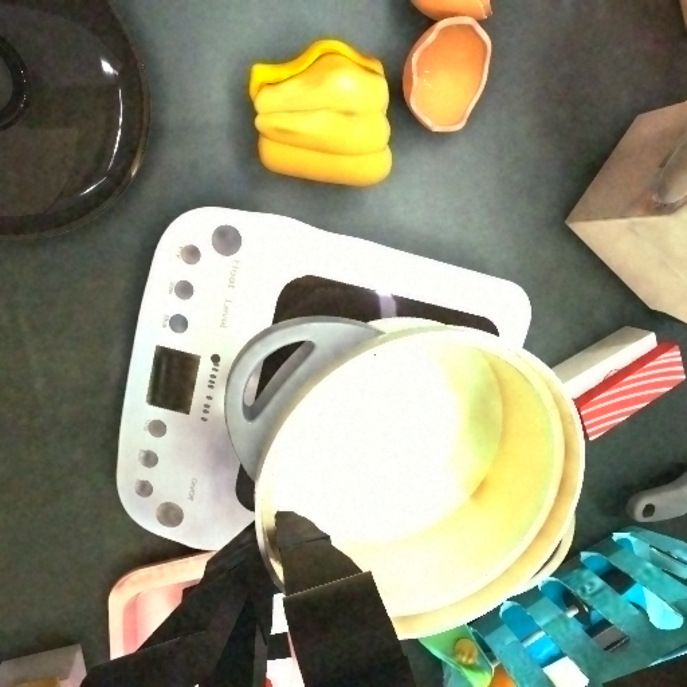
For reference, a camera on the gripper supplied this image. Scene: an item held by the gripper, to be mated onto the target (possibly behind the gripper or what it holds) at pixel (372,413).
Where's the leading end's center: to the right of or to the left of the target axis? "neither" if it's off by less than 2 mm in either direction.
neither
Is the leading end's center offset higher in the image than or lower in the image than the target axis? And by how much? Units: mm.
higher, 0.9 mm
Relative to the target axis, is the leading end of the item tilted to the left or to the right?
right
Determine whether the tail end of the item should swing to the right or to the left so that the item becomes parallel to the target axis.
right
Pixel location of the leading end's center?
(382, 425)
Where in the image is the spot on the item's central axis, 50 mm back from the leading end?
(425, 489)
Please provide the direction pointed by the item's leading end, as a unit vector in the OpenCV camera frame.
[-0.21, -0.26, 0.94]
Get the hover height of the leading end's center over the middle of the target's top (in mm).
15.6 mm
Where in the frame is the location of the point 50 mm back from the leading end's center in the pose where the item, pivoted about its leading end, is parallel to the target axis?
(434, 484)
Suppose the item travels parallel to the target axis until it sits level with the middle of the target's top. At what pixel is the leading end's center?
(371, 412)
